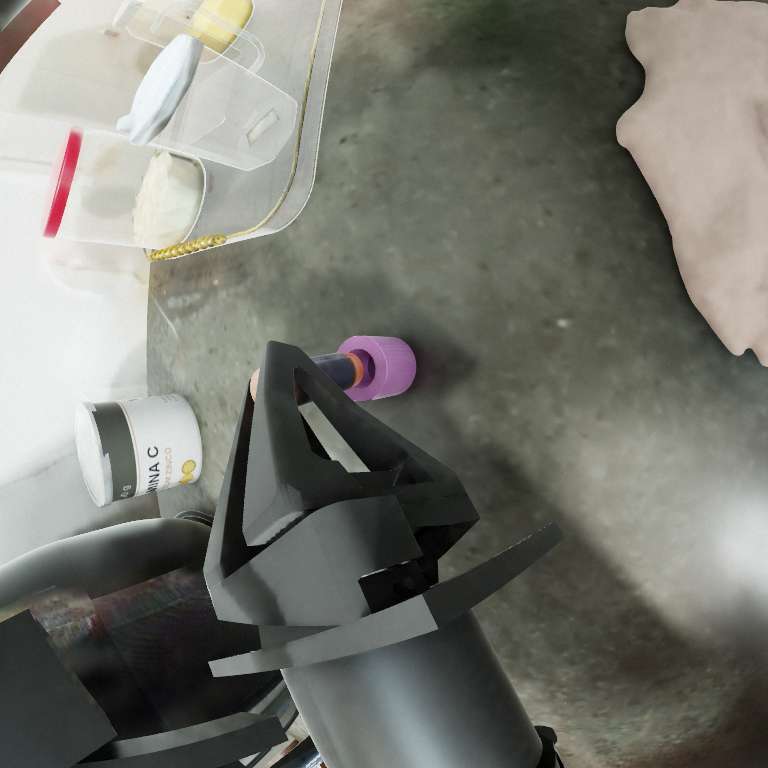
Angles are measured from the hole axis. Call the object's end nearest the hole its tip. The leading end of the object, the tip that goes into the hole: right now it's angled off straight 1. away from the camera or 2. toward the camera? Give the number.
1
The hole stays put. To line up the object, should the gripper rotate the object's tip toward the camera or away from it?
Rotate the tip 5° toward the camera.
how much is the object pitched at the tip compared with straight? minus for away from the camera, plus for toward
-5°
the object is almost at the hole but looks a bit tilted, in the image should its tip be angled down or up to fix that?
its tip should be angled down.
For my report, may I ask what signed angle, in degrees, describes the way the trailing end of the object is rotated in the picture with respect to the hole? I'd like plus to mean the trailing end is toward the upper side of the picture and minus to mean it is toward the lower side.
-5°
